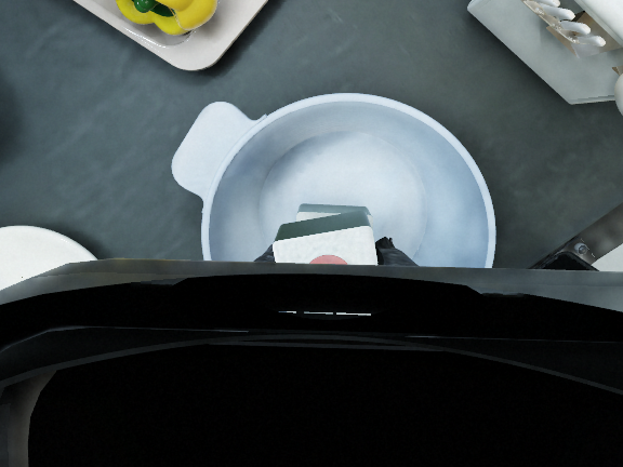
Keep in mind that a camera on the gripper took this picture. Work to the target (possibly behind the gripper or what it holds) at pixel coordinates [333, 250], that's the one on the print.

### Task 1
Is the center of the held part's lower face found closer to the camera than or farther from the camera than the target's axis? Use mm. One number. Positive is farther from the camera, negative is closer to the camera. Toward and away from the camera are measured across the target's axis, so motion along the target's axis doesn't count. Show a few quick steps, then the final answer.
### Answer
Leading end at (329, 256), target at (333, 250)
Gap along the axis ≈ 20.3 mm
Pushed straight on, it lands at (328, 242)
Its miss has a component of 7.7 px closer to the camera
Scale that way ≈ 2.02 px/mm
Offset = 7.7 / 2.02 = 3.8 mm
=> -3.8
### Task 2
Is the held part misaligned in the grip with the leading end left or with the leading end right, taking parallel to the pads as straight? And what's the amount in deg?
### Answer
0°
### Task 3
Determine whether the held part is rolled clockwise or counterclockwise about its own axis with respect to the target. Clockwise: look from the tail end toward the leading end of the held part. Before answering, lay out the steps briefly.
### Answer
Across its leading end, its midline runs from (286, 263) to (372, 248)
Matched to the target, that would run from (285, 254) to (373, 258)
So it's rolled about 13° counterclockwise
=> Counterclockwise
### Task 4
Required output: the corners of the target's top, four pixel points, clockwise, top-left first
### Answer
(296, 211), (374, 215), (369, 287), (293, 284)
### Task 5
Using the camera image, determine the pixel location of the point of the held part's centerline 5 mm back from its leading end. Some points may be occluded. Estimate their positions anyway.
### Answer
(329, 260)
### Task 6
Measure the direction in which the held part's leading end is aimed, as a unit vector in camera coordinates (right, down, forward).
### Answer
[0.01, -0.21, 0.98]
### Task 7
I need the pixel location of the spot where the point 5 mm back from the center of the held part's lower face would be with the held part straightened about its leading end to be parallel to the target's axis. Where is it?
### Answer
(329, 259)
